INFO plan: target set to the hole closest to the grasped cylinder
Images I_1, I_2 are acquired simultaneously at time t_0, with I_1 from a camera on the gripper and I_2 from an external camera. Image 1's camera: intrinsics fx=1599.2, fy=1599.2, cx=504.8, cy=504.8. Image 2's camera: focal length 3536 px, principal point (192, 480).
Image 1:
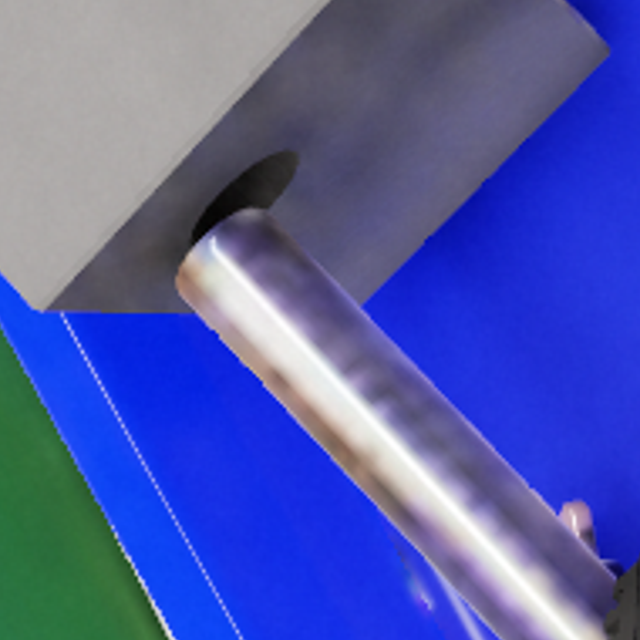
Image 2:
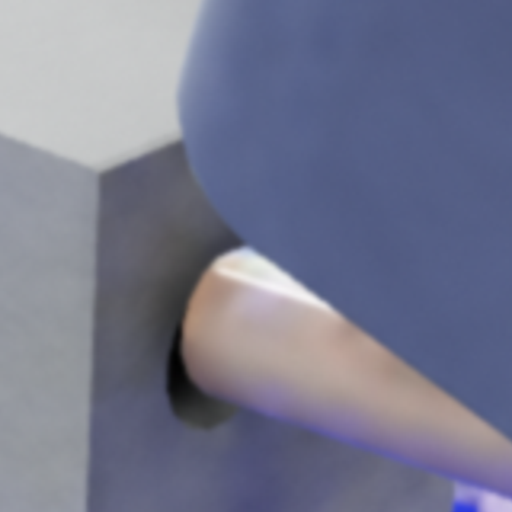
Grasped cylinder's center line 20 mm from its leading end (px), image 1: (372, 410)
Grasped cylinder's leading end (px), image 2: (224, 319)
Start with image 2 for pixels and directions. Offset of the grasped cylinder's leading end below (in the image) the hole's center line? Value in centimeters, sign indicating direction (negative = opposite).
-0.2
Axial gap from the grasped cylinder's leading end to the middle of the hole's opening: 0.3 cm
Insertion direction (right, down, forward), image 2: [-0.77, -0.33, 0.55]
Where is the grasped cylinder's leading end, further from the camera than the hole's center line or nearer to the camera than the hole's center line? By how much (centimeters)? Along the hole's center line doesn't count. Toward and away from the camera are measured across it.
0.5 cm nearer
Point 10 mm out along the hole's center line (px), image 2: (334, 390)
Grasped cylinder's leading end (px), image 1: (220, 248)
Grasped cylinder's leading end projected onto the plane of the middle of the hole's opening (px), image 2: (195, 307)
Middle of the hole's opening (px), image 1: (245, 201)
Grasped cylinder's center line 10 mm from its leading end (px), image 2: (340, 357)
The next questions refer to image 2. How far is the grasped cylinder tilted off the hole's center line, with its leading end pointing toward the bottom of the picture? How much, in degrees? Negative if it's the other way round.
3
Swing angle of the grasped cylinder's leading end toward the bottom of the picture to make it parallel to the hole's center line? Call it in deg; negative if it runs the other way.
-3
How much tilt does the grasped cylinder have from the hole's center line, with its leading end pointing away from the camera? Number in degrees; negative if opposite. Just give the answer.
-1
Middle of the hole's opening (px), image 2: (223, 346)
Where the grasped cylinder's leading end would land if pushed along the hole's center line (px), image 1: (199, 226)
